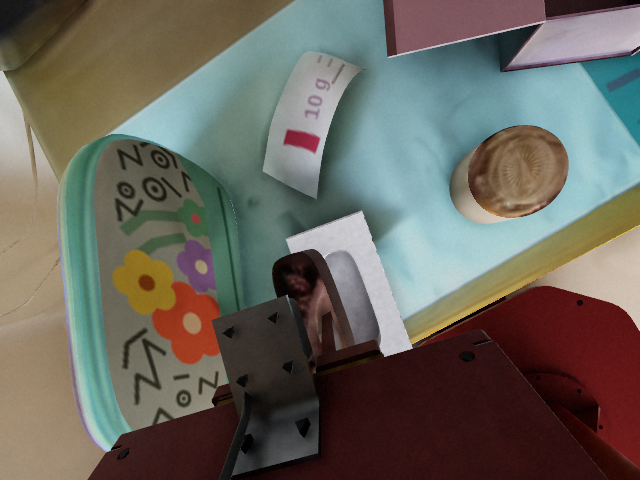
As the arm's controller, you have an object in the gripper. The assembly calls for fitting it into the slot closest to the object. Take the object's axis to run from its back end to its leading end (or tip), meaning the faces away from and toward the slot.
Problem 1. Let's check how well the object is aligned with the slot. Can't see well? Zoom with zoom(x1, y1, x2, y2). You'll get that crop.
zoom(170, 210, 400, 440)
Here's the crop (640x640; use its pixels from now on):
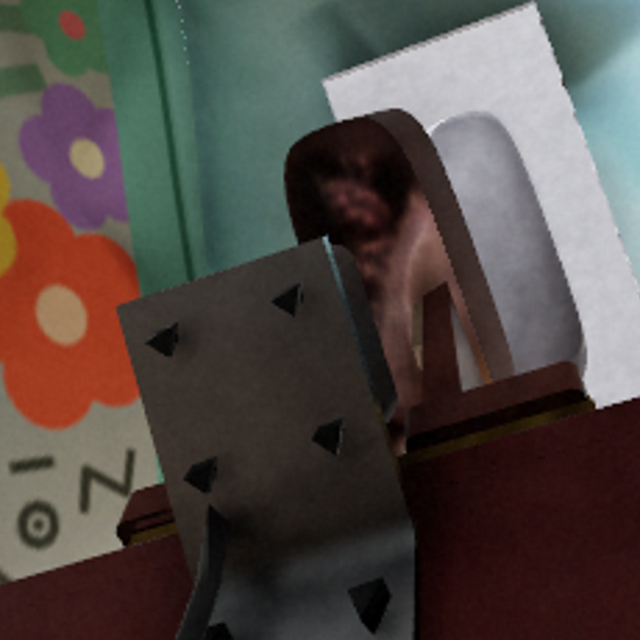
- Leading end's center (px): (422, 273)
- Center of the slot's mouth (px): (502, 254)
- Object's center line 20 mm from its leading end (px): (409, 294)
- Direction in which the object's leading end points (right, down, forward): [0.15, -0.02, 0.99]
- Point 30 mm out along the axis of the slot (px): (498, 277)
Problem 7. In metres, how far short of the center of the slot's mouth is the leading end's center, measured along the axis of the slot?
Can't tell exactly from nearly end-on: roughly 0.025 to 0.051 m. A side view would settle it.
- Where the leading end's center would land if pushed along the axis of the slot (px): (438, 246)
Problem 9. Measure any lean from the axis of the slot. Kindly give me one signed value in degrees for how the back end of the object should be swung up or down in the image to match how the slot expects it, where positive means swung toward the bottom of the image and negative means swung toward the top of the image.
-2°
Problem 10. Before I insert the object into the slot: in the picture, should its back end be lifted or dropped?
Lifted
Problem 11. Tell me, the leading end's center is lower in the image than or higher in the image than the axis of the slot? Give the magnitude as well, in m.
0.002 m higher
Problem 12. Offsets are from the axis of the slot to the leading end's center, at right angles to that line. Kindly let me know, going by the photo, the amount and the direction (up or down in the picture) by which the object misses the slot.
Up, 2 mm
